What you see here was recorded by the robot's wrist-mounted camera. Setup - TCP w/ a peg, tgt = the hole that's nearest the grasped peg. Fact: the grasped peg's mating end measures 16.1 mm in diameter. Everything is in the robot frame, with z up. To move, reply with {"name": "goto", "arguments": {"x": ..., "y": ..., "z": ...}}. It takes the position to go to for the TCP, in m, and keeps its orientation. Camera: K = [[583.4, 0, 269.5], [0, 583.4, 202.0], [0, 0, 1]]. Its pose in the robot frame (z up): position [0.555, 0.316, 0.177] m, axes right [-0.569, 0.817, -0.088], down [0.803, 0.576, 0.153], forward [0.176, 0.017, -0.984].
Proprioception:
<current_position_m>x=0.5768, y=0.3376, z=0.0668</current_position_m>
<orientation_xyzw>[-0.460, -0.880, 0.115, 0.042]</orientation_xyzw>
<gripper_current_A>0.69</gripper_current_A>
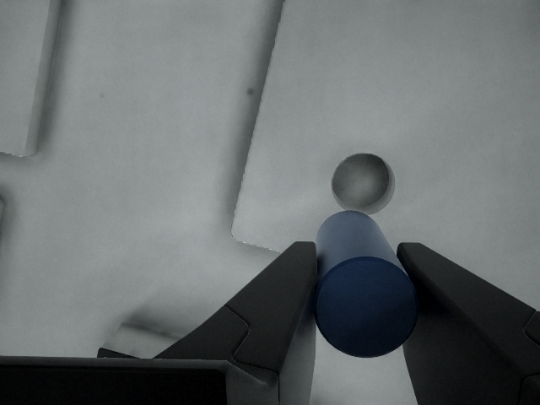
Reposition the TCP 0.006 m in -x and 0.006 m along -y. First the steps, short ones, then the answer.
Now at x=0.5768, y=0.3376, z=0.0668
Move by x=-0.0060, y=-0.0060, z=0.0000
x: 0.5768 - 0.0060 = 0.5708
y: 0.3376 - 0.0060 = 0.3316
z: 0.0668 + 0.0000 = 0.0668
Answer: {"name": "goto", "arguments": {"x": 0.5708, "y": 0.3316, "z": 0.0668}}
